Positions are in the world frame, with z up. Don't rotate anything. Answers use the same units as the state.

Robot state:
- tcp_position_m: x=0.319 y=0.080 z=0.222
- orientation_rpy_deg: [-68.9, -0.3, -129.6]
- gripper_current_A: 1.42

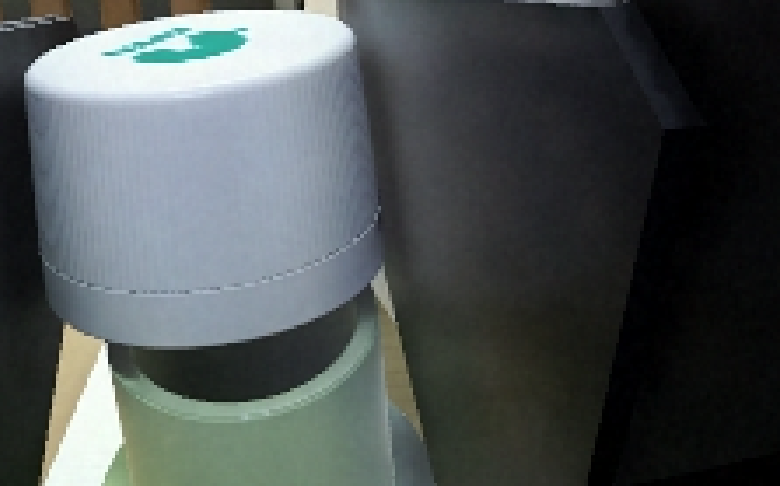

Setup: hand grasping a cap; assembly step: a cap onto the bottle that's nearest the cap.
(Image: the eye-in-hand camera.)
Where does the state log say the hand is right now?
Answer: x=0.319 y=0.080 z=0.222
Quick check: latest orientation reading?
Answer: [-68.9, -0.3, -129.6]
